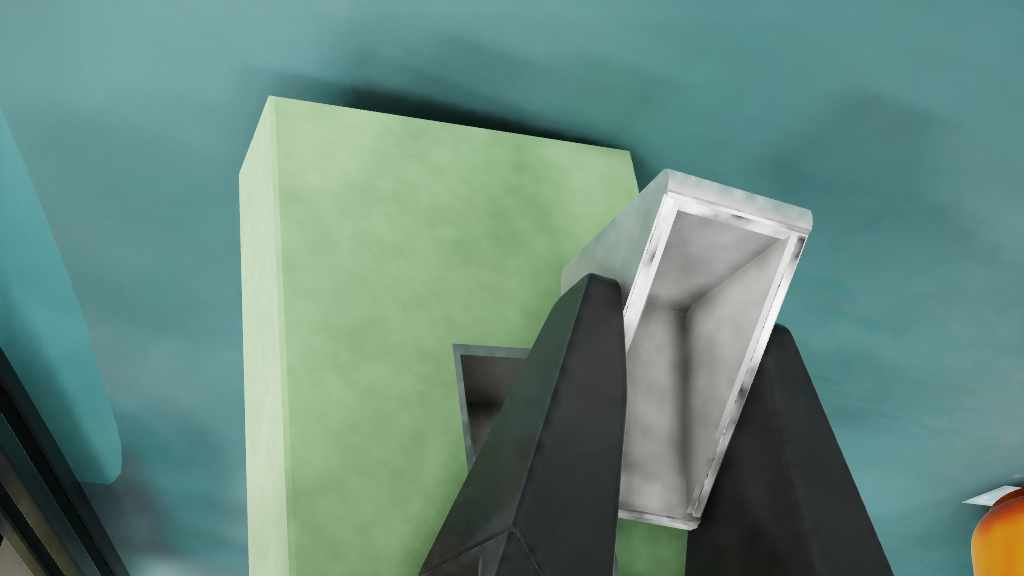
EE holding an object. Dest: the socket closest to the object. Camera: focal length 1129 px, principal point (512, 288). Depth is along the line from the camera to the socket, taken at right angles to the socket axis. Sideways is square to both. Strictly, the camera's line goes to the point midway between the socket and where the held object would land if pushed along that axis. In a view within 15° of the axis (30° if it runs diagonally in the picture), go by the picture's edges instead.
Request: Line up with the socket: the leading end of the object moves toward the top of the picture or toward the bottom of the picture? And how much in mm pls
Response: up, 1.6 mm
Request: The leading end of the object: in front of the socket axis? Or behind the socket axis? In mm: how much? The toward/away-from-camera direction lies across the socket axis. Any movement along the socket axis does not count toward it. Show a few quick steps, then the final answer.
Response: Leading end at (623, 396), socket at (534, 458)
Gap along the axis ≈ 26.8 mm
Pushed straight in, it lands at (534, 472)
Its miss has a component of 9.1 px toward the viewer
Scale that way ≈ 5.83 px/mm
Offset = 9.1 / 5.83 = 1.6 mm
Answer: in front, 1.6 mm
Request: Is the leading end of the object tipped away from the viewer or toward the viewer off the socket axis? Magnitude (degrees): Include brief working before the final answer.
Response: If it were straight, the object would be seen about 39° from end-on
It's seen about 34° from end-on
Its back end leans 39 - 34 = 5° toward the viewer, so its leading end points away from the viewer
Answer: away, 5°
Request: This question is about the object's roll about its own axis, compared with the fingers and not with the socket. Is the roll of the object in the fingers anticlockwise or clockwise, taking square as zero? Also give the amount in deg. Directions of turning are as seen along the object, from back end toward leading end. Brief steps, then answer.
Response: Across its leading end, its midline runs from (621, 519) to (625, 285)
Square in the fingers, that would run from (620, 519) to (627, 285)
So it's rolled about 1° anticlockwise
Answer: anticlockwise, 1°
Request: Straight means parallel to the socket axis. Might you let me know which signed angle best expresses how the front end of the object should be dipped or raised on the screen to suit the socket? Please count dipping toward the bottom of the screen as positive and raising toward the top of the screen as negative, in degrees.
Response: +3°
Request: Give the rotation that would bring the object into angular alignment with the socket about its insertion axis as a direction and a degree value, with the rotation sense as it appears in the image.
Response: anticlockwise 10 deg
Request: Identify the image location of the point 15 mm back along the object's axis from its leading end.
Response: (685, 355)
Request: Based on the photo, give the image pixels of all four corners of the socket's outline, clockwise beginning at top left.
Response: (460, 354), (575, 361), (611, 566), (487, 569)
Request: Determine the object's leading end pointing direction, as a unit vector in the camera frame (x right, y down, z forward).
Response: [-0.38, 0.40, 0.83]
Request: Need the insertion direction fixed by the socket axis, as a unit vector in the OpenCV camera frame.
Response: [-0.40, 0.48, 0.78]
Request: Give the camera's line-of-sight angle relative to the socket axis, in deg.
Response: 33°
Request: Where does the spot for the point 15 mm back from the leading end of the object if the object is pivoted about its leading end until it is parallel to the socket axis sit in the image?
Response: (686, 343)
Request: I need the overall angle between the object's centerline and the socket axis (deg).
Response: 6°
